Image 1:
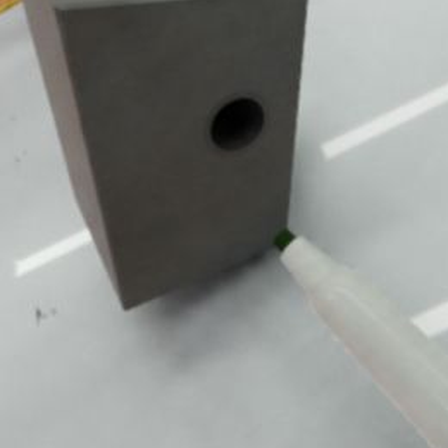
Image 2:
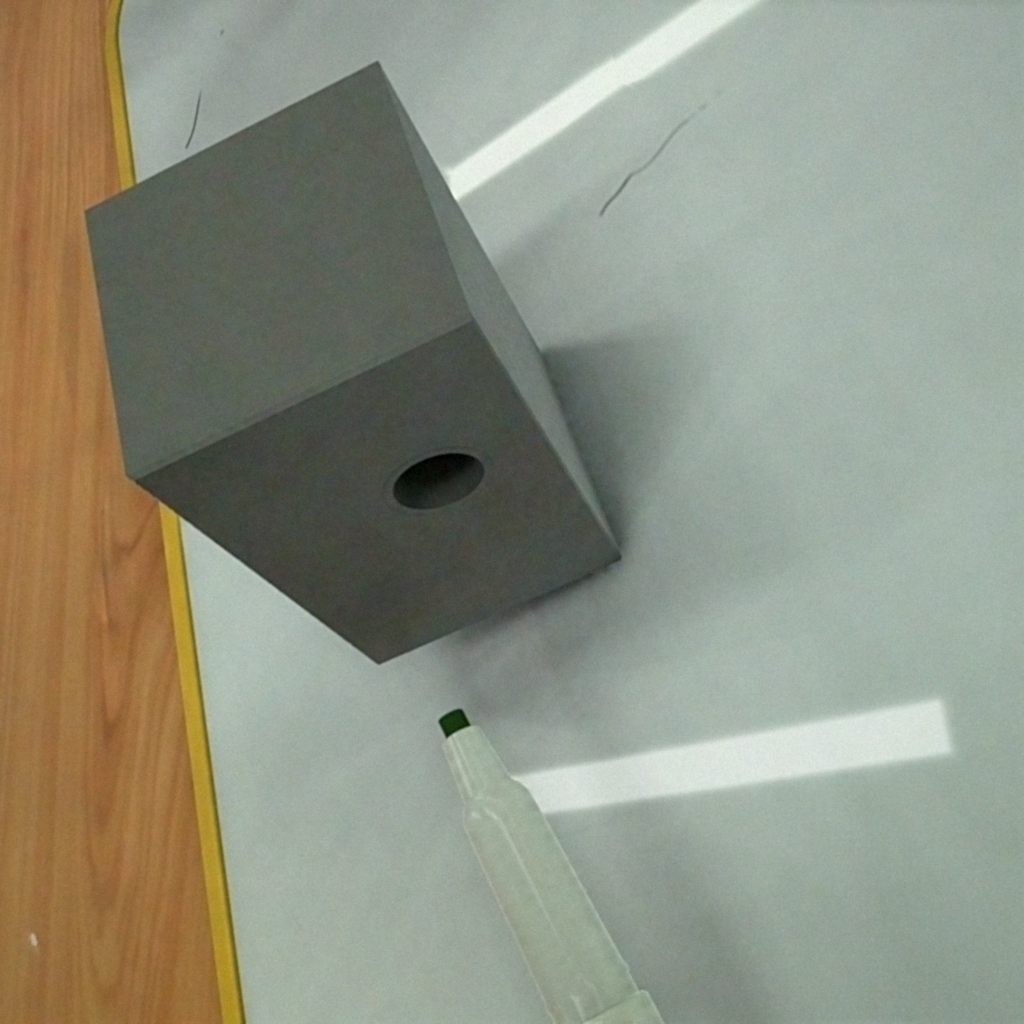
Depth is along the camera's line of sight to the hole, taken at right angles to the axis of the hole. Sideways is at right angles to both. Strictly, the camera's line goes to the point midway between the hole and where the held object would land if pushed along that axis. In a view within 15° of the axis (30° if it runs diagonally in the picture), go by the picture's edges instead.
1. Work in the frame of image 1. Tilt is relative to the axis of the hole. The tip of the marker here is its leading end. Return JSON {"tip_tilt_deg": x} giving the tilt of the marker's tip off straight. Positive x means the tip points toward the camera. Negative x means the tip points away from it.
{"tip_tilt_deg": 11}
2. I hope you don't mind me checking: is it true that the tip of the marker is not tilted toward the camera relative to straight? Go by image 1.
No
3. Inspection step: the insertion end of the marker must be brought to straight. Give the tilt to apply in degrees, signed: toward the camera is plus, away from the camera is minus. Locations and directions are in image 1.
-11°
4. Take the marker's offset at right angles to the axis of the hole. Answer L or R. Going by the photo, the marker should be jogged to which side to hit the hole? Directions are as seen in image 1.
R
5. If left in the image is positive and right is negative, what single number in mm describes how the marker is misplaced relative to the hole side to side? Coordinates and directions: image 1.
+7 mm
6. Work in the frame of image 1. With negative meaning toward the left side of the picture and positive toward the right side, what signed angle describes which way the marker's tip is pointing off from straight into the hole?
-3°
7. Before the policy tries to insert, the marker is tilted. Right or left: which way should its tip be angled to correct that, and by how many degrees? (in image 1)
Right, 3 degrees
